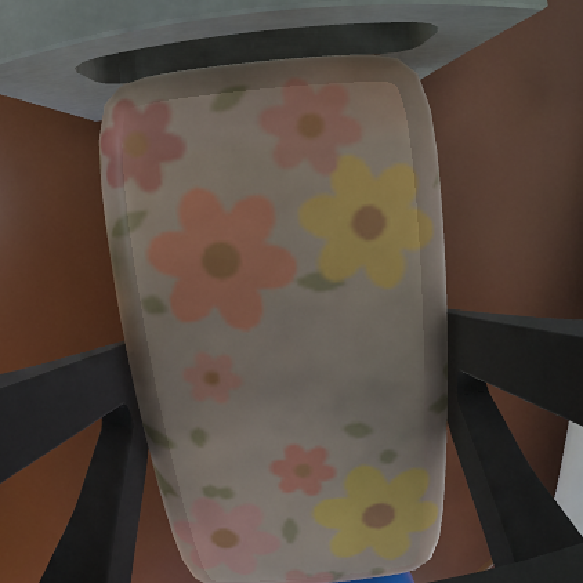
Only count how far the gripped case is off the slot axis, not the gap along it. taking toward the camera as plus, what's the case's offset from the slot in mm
-6 mm
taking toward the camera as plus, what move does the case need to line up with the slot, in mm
+6 mm
